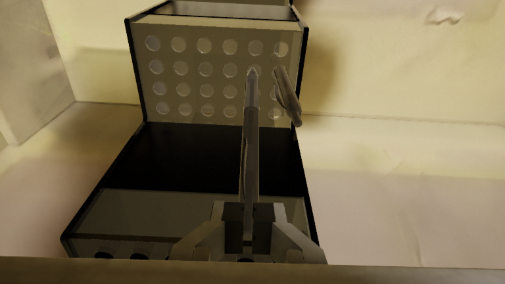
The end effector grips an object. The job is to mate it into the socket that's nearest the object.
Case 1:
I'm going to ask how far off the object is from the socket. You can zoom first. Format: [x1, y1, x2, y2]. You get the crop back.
[210, 30, 310, 130]
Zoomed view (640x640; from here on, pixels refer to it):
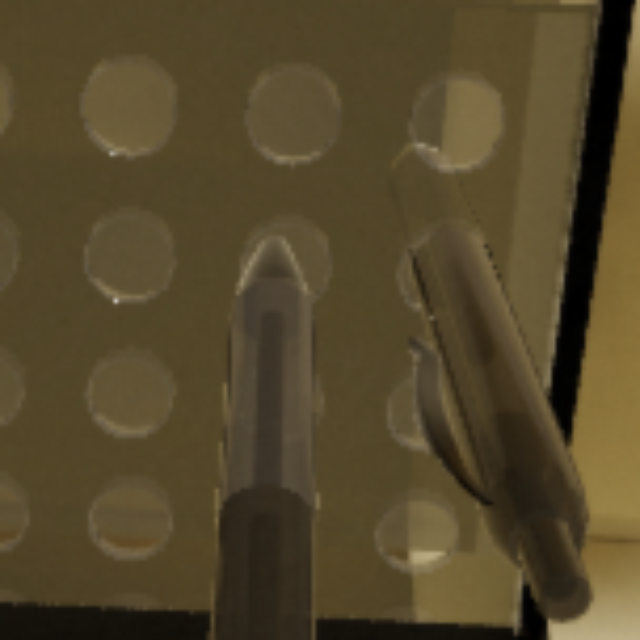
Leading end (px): [274, 244]
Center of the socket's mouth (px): [286, 268]
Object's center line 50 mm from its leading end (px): [267, 494]
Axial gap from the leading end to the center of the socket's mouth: 3 mm
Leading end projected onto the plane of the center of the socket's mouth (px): [274, 237]
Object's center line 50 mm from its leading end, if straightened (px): [261, 411]

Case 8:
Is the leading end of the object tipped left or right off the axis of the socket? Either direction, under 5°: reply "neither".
neither

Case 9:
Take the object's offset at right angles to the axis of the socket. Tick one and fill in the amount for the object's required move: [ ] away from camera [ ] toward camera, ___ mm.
Away from camera, 4 mm

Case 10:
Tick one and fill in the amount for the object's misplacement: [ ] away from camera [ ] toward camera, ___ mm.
Toward camera, 4 mm

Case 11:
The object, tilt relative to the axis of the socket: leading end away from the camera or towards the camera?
Towards
